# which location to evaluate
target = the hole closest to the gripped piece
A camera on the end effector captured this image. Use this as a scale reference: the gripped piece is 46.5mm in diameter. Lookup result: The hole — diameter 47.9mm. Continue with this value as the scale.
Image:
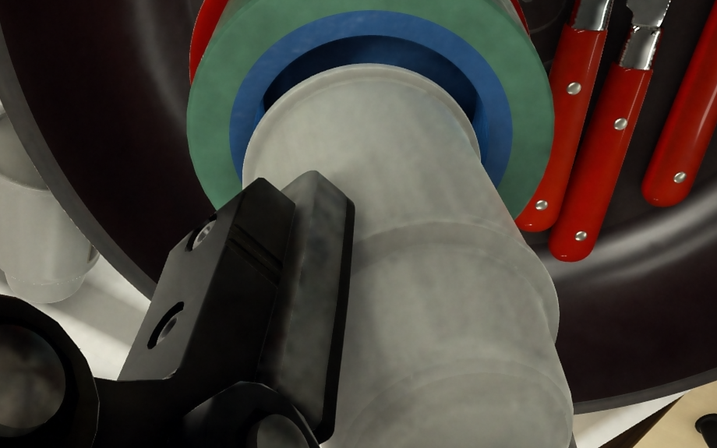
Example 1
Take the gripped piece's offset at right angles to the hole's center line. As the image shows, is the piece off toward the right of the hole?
No

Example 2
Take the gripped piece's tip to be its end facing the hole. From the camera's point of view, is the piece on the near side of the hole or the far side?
The far side.

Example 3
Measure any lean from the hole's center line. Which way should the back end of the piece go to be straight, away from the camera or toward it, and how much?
Away from the camera, 7 degrees.

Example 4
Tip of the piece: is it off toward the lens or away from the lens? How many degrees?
Away from the lens, 7°

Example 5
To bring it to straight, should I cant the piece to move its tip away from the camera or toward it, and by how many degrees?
Tip toward the camera, 7°

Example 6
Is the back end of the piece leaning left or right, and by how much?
Right, 9°
